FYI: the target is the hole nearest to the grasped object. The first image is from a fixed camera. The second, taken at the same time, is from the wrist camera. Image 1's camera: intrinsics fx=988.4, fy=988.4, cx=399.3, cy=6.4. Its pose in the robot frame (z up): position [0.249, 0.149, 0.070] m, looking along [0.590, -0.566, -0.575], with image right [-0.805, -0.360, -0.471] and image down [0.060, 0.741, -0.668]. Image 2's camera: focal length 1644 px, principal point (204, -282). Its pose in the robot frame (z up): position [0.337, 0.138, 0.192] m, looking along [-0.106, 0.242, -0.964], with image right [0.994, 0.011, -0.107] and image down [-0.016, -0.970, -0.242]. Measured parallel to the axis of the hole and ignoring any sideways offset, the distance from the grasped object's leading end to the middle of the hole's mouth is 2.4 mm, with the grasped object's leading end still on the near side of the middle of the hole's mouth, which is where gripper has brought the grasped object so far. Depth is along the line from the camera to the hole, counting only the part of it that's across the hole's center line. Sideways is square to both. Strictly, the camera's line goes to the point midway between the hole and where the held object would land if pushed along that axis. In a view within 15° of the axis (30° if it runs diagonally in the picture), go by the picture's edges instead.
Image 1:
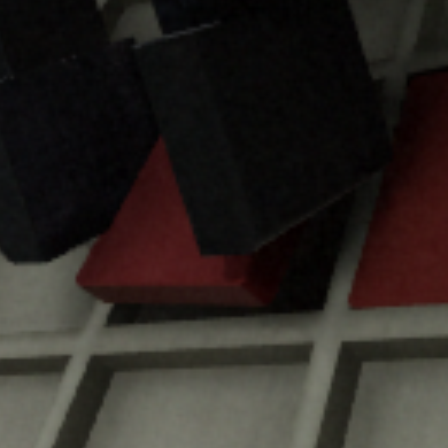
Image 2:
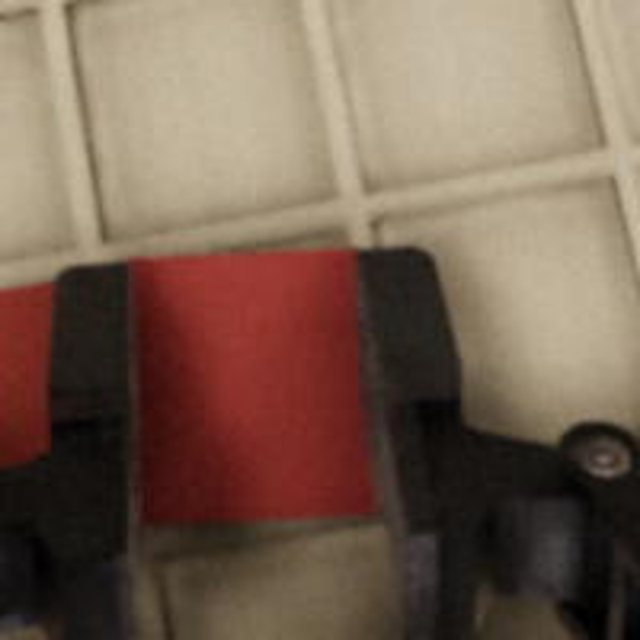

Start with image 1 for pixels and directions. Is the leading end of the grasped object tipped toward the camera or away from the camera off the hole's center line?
Toward

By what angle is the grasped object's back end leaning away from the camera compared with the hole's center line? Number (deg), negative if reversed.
6

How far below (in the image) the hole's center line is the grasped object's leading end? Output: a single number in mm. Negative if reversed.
0.1

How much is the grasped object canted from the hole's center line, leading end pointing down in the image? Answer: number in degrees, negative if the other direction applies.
-4

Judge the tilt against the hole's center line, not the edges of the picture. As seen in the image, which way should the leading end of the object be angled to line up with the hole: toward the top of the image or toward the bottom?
bottom

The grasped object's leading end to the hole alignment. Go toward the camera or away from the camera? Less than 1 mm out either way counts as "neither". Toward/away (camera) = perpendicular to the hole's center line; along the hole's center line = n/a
neither

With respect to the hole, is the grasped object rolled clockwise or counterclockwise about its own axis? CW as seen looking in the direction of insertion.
Clockwise

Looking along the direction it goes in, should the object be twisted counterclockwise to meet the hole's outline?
Yes.
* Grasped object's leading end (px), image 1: (234, 186)
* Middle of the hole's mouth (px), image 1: (248, 198)
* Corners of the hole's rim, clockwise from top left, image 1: (192, 115), (387, 76), (324, 311), (101, 328)
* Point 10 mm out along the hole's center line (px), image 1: (190, 140)
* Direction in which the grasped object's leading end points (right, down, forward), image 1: [0.57, 0.65, 0.51]
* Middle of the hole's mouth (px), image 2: (249, 377)
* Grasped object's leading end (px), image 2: (247, 380)
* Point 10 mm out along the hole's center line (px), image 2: (241, 391)
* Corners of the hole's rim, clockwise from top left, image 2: (105, 270), (346, 224), (399, 489), (148, 535)
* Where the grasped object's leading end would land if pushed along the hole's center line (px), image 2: (249, 376)
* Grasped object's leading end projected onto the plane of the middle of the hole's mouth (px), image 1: (247, 199)

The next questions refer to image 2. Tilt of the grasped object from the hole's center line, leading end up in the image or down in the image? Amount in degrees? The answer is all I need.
1 deg down
